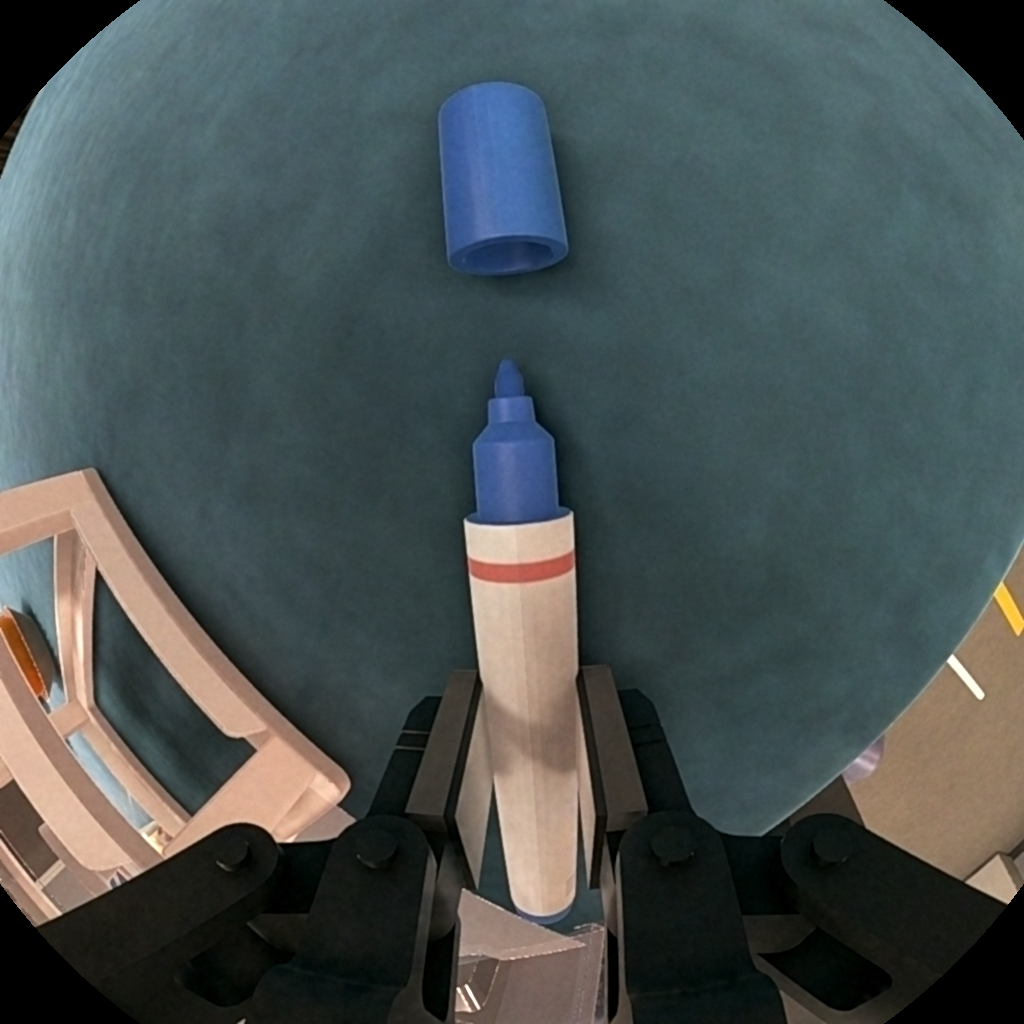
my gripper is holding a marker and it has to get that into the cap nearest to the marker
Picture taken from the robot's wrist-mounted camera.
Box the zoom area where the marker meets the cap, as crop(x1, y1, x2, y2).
crop(300, 160, 730, 590)
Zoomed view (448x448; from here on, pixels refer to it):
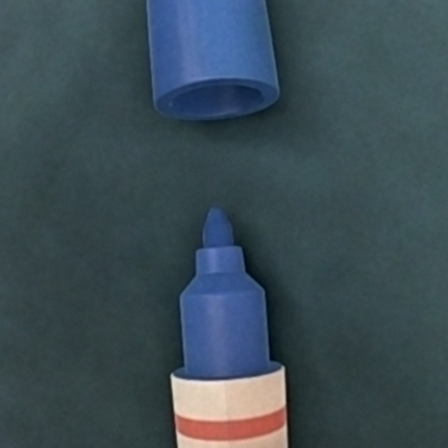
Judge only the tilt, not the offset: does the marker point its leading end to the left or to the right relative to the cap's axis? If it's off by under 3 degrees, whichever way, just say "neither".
neither
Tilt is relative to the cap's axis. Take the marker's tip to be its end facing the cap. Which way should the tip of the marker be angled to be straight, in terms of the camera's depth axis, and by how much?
Toward the camera, 4°
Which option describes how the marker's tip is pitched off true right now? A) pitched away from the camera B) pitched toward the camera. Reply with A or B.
A
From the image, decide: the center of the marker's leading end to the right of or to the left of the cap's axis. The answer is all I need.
left
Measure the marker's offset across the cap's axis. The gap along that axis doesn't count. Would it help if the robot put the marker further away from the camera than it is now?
No
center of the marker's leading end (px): (215, 208)
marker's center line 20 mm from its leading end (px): (225, 334)
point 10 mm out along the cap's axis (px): (223, 163)
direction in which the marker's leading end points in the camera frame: [-0.07, -0.98, -0.16]
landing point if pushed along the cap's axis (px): (205, 110)
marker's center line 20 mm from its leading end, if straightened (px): (228, 332)
